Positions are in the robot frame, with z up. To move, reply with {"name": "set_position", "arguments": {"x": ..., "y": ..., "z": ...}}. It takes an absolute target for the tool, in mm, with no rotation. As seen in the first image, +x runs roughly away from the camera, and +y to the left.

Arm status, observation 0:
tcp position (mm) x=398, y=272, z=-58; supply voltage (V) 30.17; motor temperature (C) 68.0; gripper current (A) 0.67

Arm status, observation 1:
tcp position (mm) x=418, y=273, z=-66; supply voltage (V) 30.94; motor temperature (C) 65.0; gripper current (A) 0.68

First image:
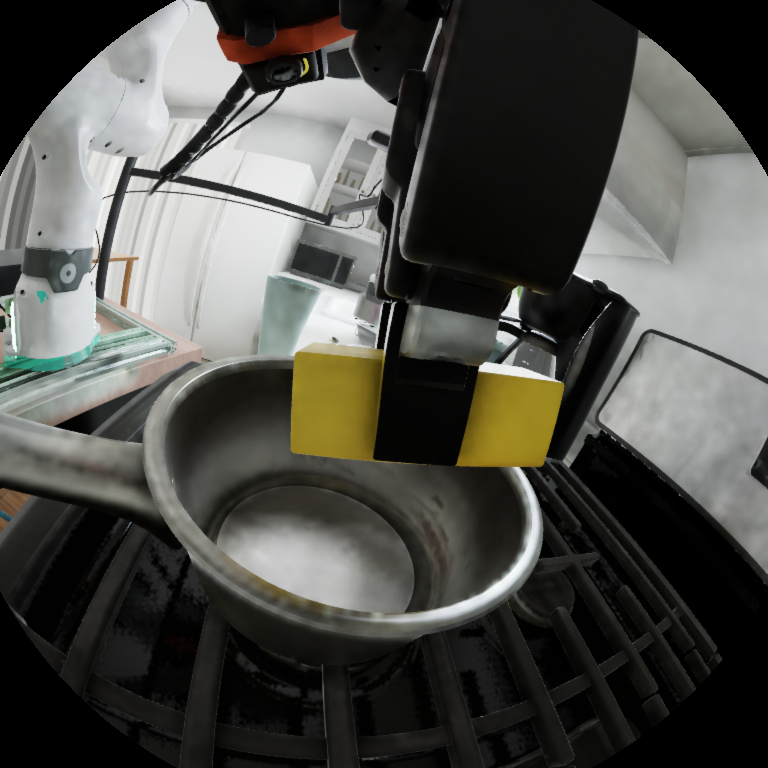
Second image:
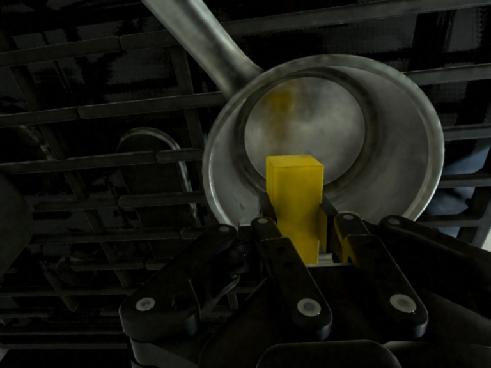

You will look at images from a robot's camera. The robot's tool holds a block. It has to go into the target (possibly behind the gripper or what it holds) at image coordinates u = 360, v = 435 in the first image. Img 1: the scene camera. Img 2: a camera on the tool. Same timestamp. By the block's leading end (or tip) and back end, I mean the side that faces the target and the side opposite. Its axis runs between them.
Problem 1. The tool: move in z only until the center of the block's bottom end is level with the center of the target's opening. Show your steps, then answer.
Now at x=418, y=273, z=-66
Move by x=0, y=0, z=-13
x: 418 + 0 = 418
y: 273 + 0 = 273
z: -66 - 13 = -79
Answer: {"name": "set_position", "arguments": {"x": 418, "y": 273, "z": -79}}
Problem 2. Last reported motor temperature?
65.0 C
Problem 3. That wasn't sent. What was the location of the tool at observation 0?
x=398, y=272, z=-58
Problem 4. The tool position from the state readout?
x=418, y=273, z=-66
